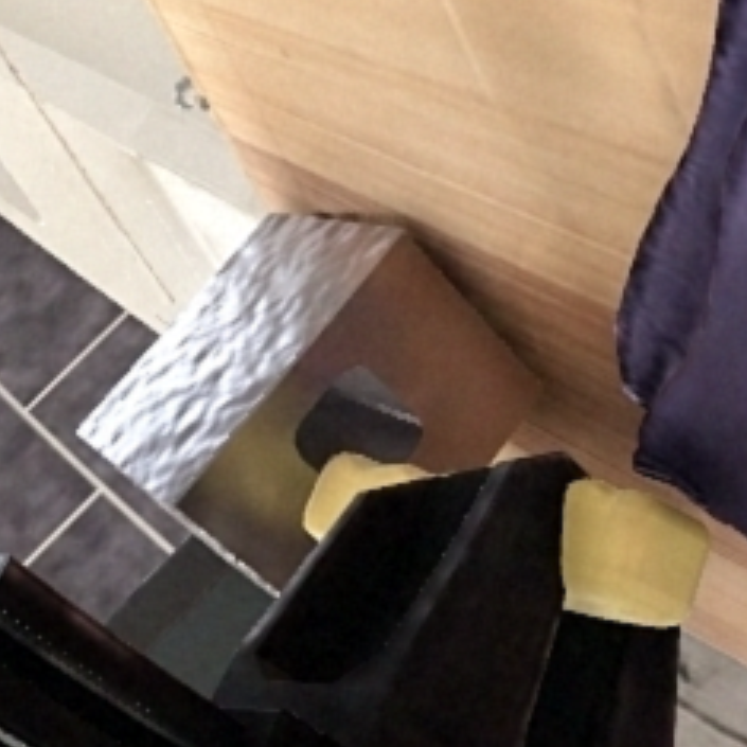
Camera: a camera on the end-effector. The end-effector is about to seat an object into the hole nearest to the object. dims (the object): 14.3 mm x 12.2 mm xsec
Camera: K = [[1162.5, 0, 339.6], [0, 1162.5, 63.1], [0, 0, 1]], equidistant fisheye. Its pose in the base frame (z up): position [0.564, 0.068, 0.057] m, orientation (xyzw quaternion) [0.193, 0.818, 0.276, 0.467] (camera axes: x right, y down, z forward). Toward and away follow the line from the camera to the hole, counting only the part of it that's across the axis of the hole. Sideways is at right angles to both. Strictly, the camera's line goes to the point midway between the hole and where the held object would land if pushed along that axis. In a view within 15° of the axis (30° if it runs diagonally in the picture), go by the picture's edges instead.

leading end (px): (349, 505)
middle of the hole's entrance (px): (359, 436)
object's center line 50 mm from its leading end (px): (637, 555)
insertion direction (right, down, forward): [-0.49, 0.06, 0.87]
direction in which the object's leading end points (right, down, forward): [-0.54, 0.20, 0.82]
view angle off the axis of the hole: 33.3°
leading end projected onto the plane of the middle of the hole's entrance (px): (336, 499)
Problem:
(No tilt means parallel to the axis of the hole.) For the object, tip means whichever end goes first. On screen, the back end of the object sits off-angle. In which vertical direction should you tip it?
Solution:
Down
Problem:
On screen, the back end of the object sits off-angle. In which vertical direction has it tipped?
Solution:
Up
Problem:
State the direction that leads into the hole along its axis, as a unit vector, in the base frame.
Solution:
[1.00, 0.00, 0.00]
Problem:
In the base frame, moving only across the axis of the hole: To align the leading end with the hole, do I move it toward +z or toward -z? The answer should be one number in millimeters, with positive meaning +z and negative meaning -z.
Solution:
-8
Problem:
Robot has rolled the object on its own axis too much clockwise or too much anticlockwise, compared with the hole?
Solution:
anticlockwise
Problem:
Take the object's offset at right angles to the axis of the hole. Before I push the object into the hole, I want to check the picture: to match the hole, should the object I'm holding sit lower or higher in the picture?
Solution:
higher
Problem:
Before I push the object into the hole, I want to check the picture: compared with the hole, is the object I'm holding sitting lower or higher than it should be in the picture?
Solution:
lower
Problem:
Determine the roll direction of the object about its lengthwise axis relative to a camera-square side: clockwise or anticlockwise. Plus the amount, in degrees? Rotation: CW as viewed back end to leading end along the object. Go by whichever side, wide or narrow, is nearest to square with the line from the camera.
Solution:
clockwise, 10.1°
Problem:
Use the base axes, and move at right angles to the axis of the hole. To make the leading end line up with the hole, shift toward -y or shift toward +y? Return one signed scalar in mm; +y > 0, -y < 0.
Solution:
-4
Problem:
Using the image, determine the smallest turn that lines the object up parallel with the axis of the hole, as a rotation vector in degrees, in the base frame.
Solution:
[0, 8, -4]
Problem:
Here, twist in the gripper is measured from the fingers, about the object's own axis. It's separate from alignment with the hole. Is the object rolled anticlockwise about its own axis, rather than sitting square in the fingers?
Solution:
yes
